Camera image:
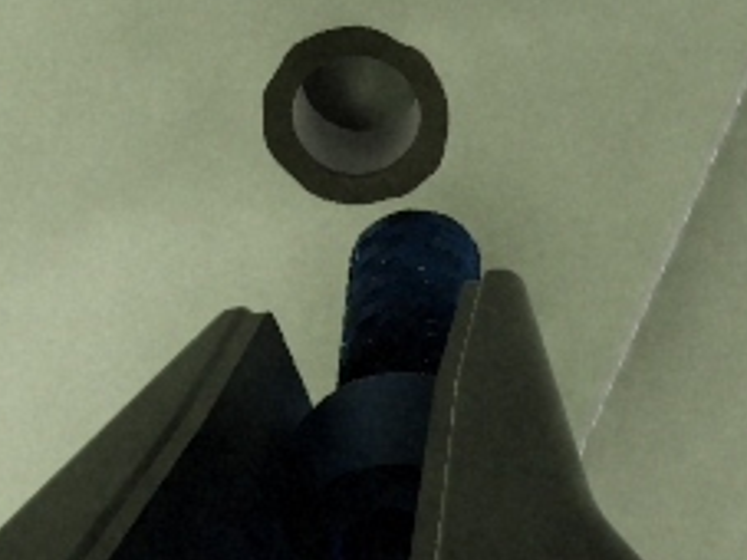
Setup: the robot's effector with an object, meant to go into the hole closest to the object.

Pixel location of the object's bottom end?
[415, 260]

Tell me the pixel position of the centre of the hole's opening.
[355, 117]

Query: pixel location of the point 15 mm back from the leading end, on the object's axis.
[406, 407]

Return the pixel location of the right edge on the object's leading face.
[480, 265]

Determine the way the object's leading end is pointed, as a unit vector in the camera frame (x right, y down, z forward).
[0.01, -0.38, 0.92]

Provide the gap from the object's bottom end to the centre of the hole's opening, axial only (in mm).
12.2

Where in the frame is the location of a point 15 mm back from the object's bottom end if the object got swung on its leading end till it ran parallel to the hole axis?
[411, 362]

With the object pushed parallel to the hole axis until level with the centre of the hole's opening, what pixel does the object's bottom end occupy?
[418, 190]

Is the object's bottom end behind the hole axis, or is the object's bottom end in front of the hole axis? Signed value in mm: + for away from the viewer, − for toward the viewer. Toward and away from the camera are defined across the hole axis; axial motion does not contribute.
4.9

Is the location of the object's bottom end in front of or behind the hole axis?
behind

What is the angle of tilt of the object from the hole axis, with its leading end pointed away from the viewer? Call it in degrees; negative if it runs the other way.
-11.2

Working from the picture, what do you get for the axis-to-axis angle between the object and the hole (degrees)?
11.2
